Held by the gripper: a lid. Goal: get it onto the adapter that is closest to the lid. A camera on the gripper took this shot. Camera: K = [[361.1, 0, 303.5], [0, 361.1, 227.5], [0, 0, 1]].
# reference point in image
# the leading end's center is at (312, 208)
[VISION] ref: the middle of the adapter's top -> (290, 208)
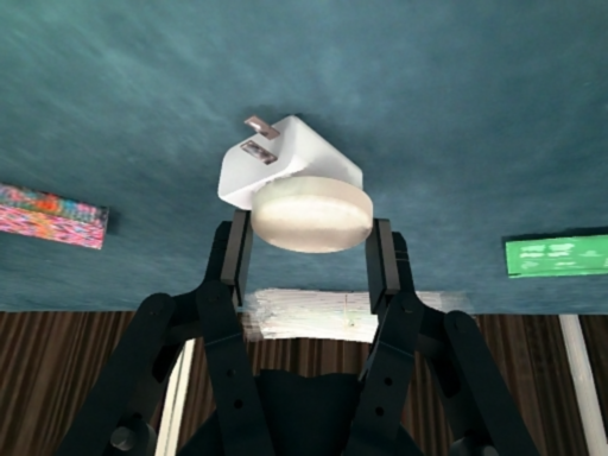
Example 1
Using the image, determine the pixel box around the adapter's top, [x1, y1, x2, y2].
[218, 170, 358, 234]
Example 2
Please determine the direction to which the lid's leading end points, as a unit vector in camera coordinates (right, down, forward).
[0.05, -0.90, 0.42]
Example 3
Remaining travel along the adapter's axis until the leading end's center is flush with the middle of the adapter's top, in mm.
2.1 mm
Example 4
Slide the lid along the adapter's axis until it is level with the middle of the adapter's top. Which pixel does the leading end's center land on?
(312, 204)
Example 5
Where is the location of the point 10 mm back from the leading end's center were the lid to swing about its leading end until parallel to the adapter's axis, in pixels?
(311, 228)
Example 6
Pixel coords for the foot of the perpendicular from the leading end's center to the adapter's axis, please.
(290, 212)
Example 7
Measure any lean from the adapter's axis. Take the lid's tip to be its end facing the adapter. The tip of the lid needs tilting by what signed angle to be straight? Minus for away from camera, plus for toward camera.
+2°
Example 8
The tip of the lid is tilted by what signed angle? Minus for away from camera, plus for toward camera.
-2°
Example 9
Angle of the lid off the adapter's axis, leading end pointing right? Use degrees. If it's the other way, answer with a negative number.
0
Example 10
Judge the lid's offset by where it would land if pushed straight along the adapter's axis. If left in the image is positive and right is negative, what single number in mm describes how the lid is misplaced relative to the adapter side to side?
-10.2 mm
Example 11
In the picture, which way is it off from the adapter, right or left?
right
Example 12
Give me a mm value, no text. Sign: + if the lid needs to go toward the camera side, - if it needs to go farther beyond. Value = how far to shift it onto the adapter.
-6.1
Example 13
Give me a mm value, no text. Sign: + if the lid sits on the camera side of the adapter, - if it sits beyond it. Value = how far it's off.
6.1
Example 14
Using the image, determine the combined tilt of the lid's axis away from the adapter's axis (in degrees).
2
